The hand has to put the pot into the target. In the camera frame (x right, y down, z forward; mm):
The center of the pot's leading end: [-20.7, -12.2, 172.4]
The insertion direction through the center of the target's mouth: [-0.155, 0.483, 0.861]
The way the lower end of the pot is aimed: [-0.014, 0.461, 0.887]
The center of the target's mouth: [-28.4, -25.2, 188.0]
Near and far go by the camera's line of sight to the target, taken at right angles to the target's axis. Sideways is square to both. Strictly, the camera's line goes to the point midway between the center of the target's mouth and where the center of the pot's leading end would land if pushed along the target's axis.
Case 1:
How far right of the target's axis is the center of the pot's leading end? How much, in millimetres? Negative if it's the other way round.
6.2
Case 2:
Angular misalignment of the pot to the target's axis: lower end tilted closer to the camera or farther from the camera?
farther
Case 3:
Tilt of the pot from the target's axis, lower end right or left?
right
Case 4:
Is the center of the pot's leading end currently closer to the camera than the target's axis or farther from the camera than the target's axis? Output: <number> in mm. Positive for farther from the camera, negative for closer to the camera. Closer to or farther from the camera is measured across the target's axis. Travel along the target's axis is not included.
-19.1
